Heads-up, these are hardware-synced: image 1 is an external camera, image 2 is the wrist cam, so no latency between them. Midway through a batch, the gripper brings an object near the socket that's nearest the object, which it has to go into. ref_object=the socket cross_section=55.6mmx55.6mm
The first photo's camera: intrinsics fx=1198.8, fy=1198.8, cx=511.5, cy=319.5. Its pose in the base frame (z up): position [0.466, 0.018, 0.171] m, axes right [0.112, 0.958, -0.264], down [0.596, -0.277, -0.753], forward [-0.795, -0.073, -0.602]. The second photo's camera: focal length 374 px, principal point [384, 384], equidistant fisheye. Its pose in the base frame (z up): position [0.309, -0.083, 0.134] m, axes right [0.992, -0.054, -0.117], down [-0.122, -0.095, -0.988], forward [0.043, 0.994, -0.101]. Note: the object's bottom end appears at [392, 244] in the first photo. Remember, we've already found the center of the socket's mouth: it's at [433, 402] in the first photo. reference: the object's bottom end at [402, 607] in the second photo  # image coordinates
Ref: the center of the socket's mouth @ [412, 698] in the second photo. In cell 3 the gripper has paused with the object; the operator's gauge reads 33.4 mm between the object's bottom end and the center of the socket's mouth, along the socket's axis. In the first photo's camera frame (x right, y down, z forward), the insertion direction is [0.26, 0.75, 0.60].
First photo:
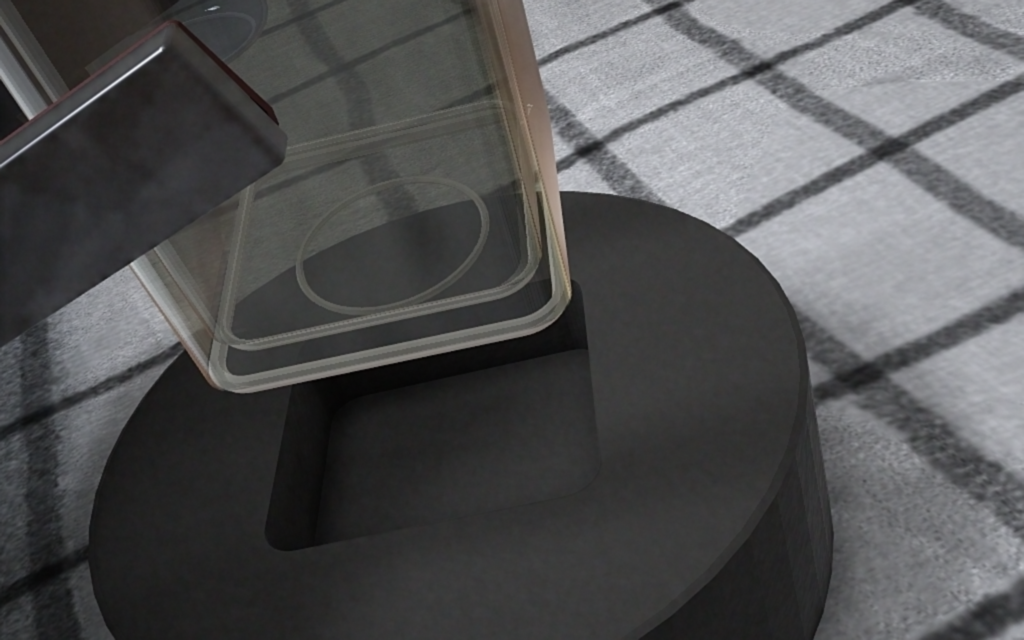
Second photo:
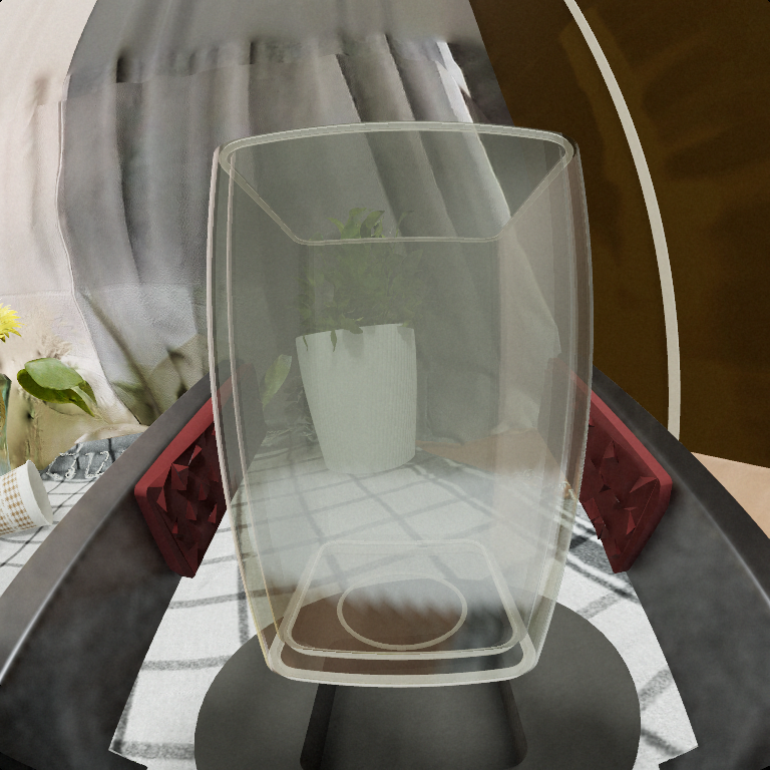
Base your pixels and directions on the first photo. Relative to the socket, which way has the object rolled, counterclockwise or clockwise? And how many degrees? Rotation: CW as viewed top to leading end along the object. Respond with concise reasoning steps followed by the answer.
Across its leading end, its midline runs from [229, 280] to [562, 207]
Matched to the socket, that would run from [229, 280] to [562, 207]
So it's rolled about 0°
Answer: 0°

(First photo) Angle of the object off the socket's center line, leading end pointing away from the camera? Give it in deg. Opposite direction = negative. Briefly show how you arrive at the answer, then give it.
If it were straight, the object would be seen about 58° from end-on
It's seen about 53° from end-on
Its top leans 58 - 53 = 5° closer to the camera, so its leading end points farther from the camera
Answer: 5

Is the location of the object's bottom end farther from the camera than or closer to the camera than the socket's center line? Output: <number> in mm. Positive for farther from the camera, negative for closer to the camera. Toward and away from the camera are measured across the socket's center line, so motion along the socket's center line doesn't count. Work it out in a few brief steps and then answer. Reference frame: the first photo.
The first photo: leading end at [392, 244], socket at [433, 402]
The second photo: leading end at [402, 607], socket at [412, 698]
Let g be the gap along the axis, d the offset away from the first photo's camera, and s the offset to the right in the first photo
s ≈ 3.8 mm
In the first photo it looks 24.9 mm out along the axis: 0.77 g + 0.63 d - 0.01 s = 24.9
In the second photo it looks 0.8 mm across the axis (right is positive): -0.98 d - 0.19 s = 0.8
Solving: g = 33.7 mm, d = -1.6 mm
Answer: -1.6
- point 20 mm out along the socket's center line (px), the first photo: [395, 314]
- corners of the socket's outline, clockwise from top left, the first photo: [301, 335], [580, 271], [603, 488], [259, 557]
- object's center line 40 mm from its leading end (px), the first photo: [300, 21]
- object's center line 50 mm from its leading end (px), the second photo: [401, 402]
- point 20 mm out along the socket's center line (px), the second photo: [405, 655]
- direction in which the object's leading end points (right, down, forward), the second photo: [0.02, 1.00, 0.08]
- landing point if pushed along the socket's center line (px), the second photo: [413, 687]
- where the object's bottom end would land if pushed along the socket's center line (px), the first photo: [455, 398]

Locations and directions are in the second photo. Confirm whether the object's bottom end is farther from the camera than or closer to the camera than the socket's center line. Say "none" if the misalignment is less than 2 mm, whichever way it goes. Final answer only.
farther

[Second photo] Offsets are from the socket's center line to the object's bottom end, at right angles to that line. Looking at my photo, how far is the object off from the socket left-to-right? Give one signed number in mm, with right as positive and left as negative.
+0.7 mm

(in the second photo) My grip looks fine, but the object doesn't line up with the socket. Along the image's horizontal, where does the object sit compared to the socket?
To the right of it.
